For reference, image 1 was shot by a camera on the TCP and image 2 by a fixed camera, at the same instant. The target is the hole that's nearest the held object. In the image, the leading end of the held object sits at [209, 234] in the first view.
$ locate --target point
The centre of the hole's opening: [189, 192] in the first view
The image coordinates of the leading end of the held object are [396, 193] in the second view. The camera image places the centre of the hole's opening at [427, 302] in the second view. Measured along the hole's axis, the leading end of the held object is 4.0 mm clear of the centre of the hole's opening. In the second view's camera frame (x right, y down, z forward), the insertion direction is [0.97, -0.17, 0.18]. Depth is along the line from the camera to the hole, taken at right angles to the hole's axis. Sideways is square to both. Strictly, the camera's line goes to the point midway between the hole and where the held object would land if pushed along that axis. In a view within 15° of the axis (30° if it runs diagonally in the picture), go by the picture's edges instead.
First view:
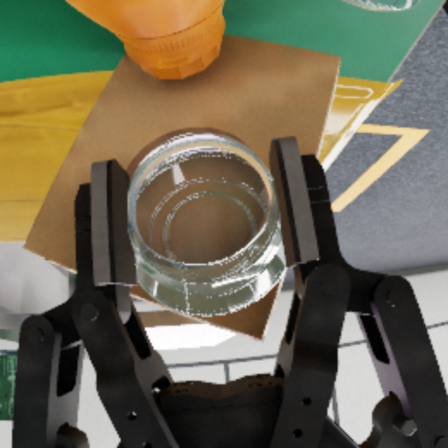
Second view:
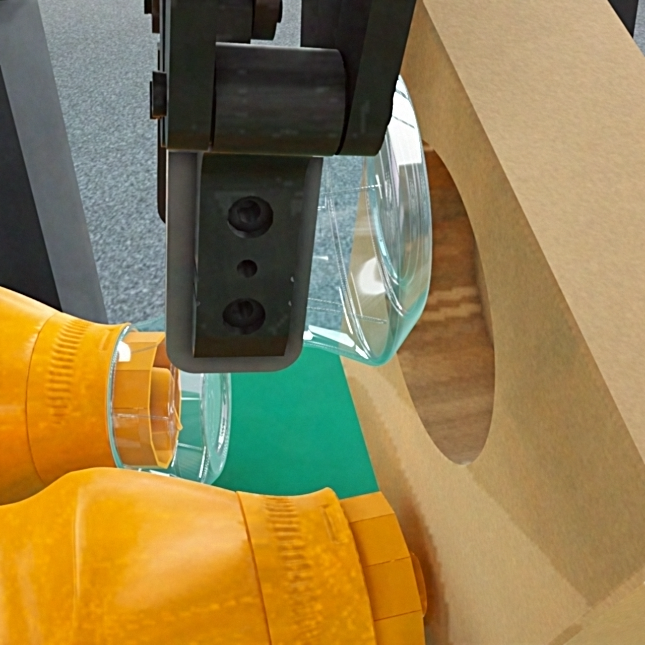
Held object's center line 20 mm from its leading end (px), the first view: [204, 215]
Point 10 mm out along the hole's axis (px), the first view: [184, 181]
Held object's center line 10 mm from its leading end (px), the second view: [345, 199]
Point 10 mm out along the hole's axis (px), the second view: [379, 310]
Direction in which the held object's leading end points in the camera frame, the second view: [0.98, -0.14, 0.12]
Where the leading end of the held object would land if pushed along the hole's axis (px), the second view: [416, 189]
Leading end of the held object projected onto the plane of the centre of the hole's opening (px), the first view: [211, 238]
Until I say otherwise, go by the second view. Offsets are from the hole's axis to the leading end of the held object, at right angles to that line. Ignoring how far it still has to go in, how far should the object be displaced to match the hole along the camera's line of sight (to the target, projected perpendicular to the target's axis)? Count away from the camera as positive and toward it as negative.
+4 mm
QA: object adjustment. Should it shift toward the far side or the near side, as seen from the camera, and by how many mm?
Far side, 4 mm
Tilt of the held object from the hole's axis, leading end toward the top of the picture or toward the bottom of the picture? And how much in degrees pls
1° down
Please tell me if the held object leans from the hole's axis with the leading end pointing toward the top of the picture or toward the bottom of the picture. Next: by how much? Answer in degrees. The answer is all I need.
1° down
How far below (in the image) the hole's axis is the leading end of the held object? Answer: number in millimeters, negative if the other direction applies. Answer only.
-22
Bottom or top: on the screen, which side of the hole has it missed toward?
top
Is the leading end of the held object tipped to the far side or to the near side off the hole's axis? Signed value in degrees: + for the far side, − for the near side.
-3
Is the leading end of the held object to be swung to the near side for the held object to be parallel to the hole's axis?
No
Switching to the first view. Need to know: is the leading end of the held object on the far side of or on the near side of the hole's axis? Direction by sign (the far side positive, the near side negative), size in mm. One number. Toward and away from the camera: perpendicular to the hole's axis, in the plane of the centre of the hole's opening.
-22
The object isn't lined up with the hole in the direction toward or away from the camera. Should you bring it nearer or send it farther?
Farther
